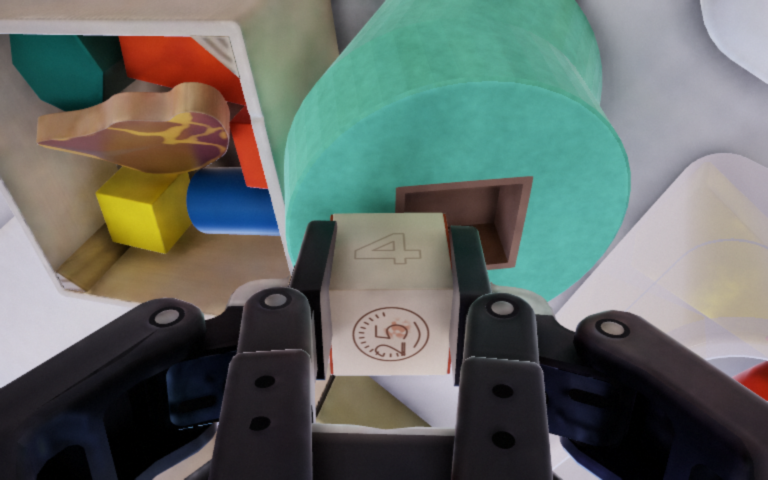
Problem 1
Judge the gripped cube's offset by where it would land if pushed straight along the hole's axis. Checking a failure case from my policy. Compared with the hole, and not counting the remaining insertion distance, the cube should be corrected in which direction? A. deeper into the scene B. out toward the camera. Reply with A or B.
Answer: A

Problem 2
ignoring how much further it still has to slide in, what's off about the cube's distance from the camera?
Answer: it's too close

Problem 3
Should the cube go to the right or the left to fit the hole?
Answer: It should go to the right.

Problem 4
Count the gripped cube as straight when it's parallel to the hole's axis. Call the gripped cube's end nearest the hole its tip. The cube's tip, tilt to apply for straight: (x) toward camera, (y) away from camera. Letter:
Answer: x

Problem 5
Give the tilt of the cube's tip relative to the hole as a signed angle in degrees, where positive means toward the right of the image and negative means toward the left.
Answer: +5°

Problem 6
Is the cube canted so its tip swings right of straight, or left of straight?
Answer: Right
